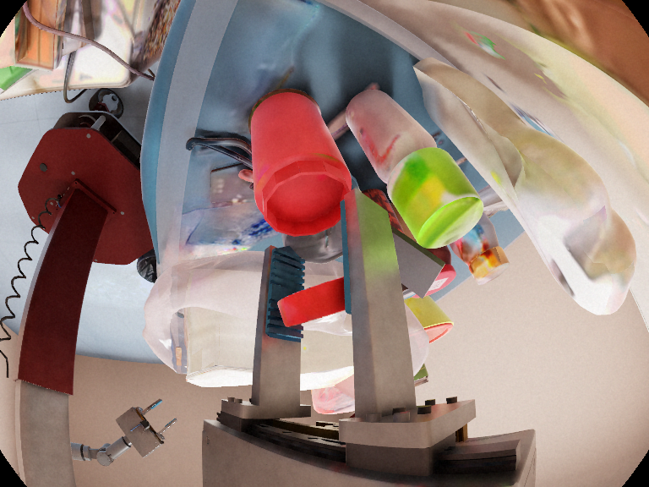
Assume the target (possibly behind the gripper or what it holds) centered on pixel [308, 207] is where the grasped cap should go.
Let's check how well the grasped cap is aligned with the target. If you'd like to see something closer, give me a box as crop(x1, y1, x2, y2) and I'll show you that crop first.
crop(200, 130, 420, 350)
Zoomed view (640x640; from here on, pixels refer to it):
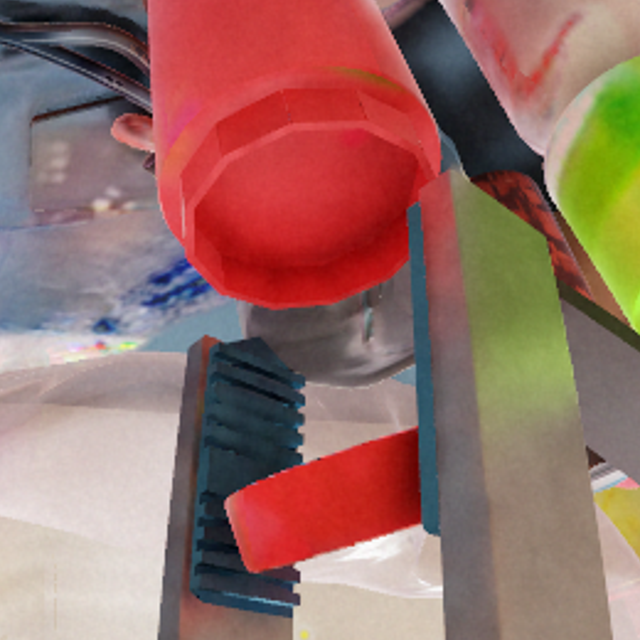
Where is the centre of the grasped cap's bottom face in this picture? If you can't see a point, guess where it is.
(372, 454)
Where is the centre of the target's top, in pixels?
(314, 224)
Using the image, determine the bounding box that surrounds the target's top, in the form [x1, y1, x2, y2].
[184, 120, 439, 308]
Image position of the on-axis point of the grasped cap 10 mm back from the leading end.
(392, 516)
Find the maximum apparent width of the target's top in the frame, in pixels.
259 px
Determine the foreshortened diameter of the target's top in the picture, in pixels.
180 px
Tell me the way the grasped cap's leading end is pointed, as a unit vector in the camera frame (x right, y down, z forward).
[-0.31, -0.92, 0.24]
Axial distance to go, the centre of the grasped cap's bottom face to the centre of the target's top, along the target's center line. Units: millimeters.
31.1 mm
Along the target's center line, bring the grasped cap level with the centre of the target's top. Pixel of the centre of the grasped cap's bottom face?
(330, 299)
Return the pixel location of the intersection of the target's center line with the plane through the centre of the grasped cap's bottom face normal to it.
(360, 391)
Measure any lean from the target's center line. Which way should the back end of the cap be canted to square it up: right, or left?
It should be canted left.
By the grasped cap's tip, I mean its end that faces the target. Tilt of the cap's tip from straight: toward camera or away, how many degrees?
Toward, 21.3°
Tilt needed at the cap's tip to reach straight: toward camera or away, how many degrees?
Away, 21.3°
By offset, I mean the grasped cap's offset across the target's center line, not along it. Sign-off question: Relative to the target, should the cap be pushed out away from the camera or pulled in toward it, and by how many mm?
In toward the camera, 19.5 mm
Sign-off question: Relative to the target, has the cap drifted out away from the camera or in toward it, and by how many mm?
Out away from the camera, 19.5 mm
